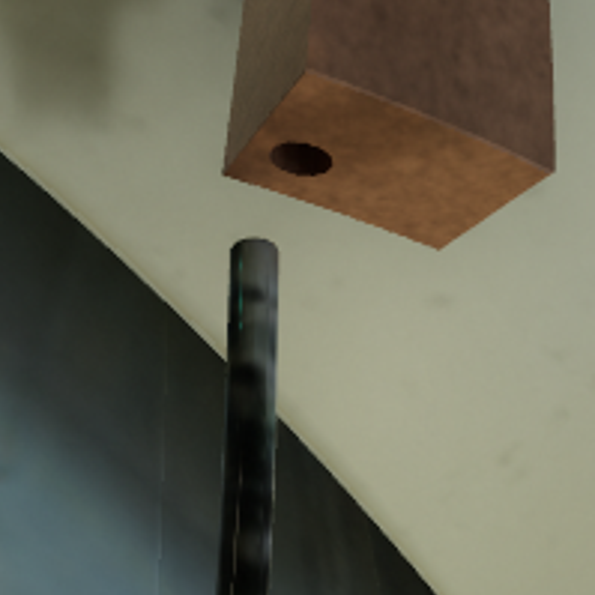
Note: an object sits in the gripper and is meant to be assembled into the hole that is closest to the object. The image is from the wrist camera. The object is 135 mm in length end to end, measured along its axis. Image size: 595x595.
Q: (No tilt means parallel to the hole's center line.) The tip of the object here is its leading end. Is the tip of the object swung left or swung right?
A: It's swung left.
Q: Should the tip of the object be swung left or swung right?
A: It should be swung right.
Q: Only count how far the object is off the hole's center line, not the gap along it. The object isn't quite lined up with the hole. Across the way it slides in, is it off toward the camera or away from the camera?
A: away
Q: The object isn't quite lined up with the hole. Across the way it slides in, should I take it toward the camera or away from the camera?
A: toward
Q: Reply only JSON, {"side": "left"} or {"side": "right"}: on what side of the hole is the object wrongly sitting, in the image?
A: {"side": "left"}
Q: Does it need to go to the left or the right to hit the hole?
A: right
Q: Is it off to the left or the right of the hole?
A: left
